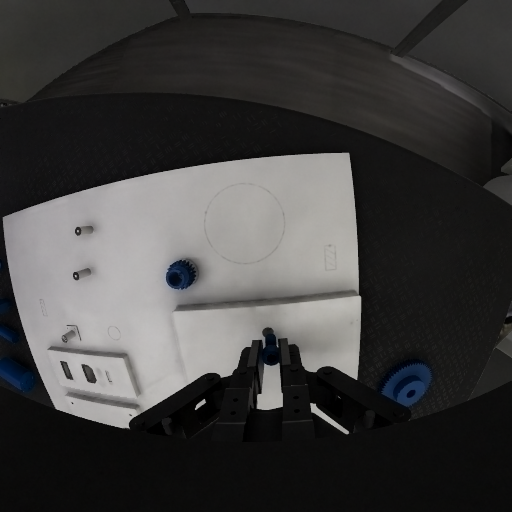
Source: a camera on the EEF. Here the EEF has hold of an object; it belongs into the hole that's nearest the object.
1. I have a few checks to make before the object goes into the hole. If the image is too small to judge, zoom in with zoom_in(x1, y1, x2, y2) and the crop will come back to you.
zoom_in(210, 280, 310, 380)
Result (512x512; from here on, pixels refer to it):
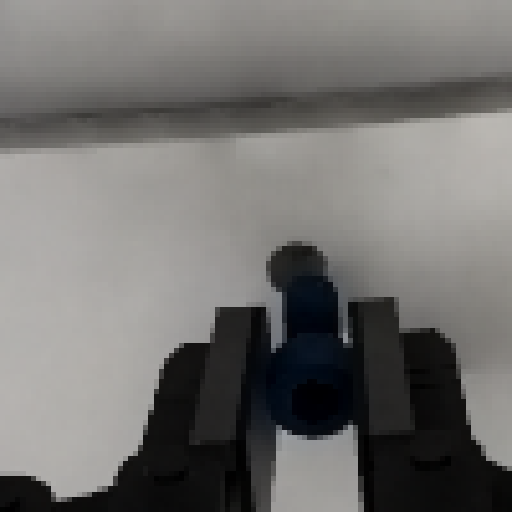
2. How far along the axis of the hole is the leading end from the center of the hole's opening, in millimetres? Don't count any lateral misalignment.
1 mm
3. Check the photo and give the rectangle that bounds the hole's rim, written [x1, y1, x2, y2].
[268, 243, 327, 296]
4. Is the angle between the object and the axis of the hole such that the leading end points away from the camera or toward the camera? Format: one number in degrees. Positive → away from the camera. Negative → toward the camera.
-4
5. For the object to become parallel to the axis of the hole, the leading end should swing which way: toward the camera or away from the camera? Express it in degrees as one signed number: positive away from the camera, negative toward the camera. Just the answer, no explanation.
4
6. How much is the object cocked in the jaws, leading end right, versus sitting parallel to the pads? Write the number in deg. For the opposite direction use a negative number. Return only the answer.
-2
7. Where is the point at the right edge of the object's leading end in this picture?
(337,294)
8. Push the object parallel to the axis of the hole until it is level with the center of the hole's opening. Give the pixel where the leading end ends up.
(310,293)
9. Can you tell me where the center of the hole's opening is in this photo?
(297,270)
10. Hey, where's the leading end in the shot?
(310,295)
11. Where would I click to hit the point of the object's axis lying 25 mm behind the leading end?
(313,387)
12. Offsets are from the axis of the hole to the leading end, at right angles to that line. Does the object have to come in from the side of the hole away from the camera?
Yes
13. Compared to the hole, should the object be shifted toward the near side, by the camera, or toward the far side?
Toward the near side, 4 mm.
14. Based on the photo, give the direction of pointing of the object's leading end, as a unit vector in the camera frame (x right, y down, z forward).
[0.03, -0.22, 0.97]
